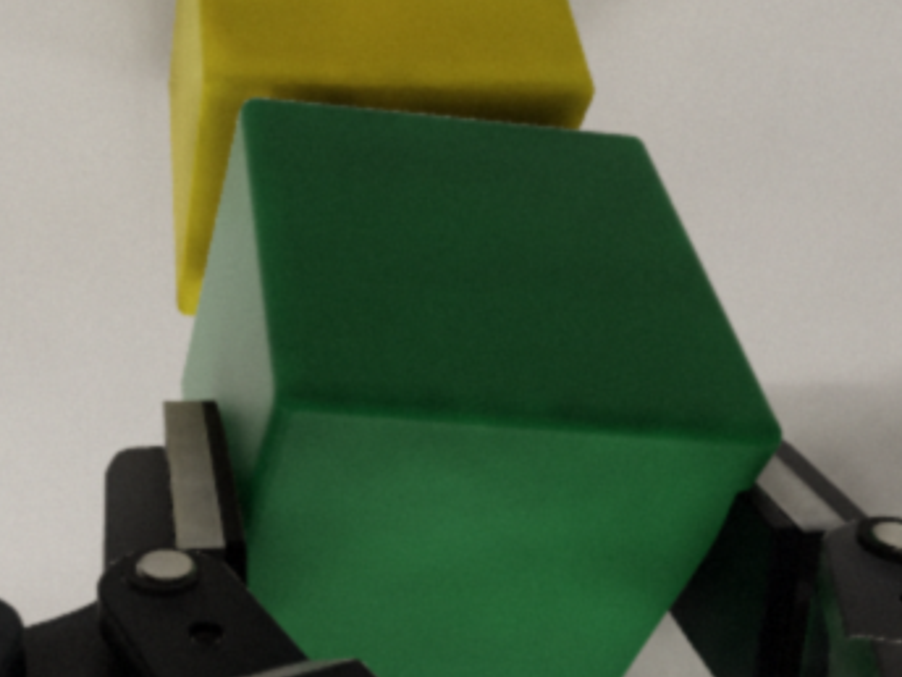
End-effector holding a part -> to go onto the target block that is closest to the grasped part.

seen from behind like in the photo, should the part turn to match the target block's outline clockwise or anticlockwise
anticlockwise
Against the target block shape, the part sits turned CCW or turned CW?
CW
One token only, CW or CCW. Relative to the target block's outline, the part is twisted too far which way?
CW
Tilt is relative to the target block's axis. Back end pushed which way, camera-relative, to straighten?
Away from the camera.
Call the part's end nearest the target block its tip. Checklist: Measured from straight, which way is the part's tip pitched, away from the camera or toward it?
The tip is pitched 10° away from the camera.
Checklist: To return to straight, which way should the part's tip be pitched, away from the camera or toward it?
The tip should be pitched 10° toward the camera.
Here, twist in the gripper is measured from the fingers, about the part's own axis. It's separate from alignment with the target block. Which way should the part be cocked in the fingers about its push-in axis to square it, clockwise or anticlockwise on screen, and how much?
anticlockwise, 9°
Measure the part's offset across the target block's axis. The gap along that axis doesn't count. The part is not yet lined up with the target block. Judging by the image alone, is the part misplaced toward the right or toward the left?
Toward the right
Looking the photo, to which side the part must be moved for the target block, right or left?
Left
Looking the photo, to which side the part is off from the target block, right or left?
Right
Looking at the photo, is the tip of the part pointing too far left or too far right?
It's pointing too far left.
